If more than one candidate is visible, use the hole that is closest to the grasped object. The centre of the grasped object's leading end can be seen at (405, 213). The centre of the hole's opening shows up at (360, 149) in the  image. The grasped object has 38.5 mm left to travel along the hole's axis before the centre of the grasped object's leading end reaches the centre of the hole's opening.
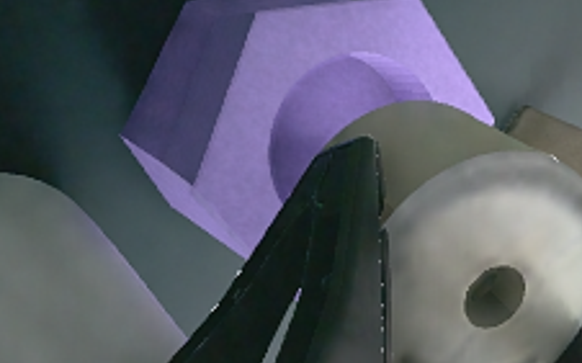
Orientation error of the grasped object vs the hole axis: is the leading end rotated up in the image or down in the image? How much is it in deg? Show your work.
Leading end at (405, 213)
30 mm back along its center line: (476, 280)
If it were straight, that would be at (489, 248)
The difference has a component of 33.9 px down in the image
At about 5.68 px/mm, that's 33.9 / 5.68 = 6.0 mm
Its tail end leans asin(6.0 / 30) = 12° that way, so its leading end points up in the image
=> Up, 12°
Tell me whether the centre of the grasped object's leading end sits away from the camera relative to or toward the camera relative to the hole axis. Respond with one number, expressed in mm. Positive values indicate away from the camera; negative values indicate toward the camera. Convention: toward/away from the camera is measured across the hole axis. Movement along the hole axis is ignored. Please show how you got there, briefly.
Leading end at (405, 213), hole at (360, 149)
Gap along the axis ≈ 38.5 mm
Pushed straight in, it lands at (332, 182)
Its miss has a component of 15.5 px toward the camera
Scale that way ≈ 3.42 px/mm
Offset = 15.5 / 3.42 = 4.5 mm
=> -4.5
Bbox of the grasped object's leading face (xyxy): [292, 99, 505, 316]
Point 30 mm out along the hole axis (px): (418, 166)
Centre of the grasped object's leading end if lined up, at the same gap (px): (438, 172)
